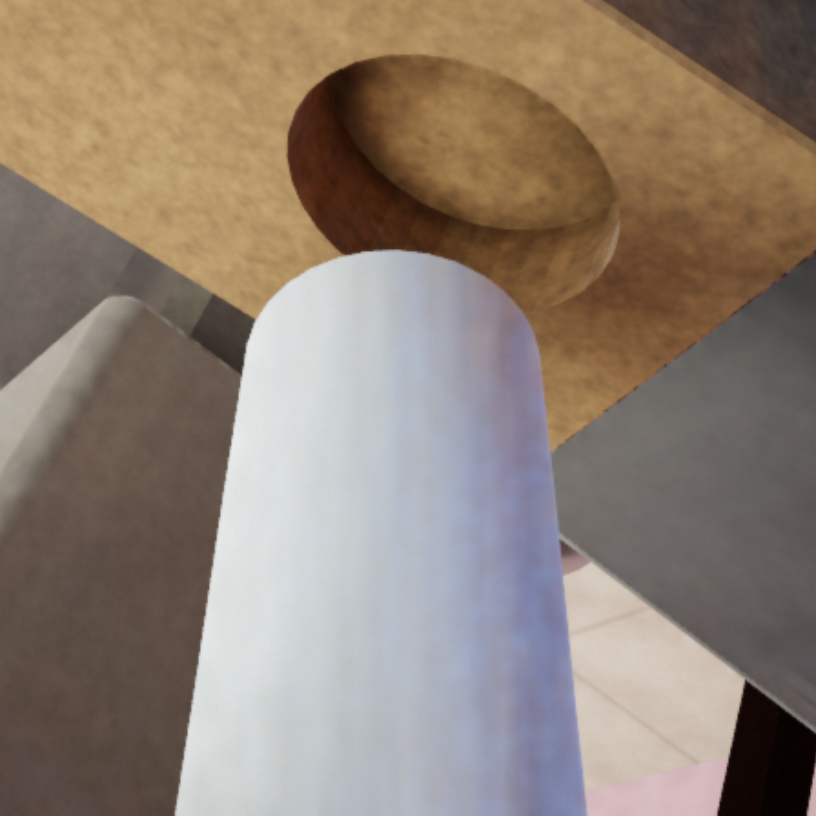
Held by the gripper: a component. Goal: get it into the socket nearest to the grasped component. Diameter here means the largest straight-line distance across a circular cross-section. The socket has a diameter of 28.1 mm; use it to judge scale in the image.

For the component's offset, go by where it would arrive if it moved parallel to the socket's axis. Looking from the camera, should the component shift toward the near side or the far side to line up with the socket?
Near side
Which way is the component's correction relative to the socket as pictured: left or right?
Left
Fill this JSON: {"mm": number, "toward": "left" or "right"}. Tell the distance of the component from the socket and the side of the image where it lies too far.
{"mm": 1.4, "toward": "right"}
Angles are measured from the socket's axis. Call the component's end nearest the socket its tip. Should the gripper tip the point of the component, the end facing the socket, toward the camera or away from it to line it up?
Toward the camera
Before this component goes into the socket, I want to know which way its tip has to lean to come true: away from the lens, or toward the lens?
Toward the lens
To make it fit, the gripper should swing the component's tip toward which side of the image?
Right
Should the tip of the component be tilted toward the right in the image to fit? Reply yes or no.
yes
